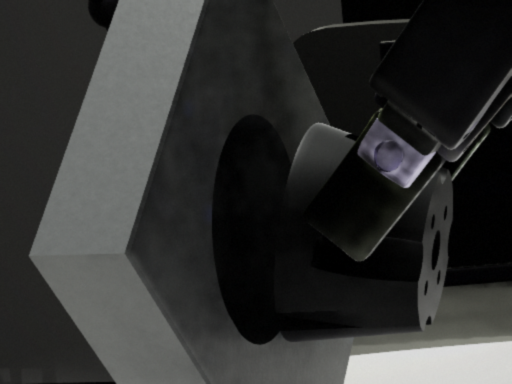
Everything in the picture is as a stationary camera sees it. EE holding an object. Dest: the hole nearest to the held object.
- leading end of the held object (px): (305, 232)
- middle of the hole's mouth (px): (258, 229)
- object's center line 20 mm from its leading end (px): (373, 241)
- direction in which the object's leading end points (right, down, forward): [-0.96, -0.13, 0.27]
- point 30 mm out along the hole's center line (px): (359, 226)
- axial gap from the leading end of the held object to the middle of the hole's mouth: 9.6 mm
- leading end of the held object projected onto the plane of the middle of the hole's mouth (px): (274, 233)
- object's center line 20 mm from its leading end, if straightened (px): (372, 230)

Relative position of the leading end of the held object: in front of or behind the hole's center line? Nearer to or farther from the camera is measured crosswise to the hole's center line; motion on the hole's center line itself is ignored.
behind

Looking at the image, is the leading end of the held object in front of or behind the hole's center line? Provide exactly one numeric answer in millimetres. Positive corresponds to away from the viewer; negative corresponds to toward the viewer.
11.7

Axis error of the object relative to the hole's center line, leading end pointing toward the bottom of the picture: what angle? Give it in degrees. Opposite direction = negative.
-9

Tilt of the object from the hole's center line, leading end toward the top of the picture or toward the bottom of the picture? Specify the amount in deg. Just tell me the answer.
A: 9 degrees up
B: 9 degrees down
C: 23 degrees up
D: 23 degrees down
A

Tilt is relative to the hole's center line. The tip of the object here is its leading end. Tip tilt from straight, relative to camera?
7° toward the camera.

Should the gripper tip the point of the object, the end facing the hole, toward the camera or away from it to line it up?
Away from it
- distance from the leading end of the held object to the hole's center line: 11.7 mm
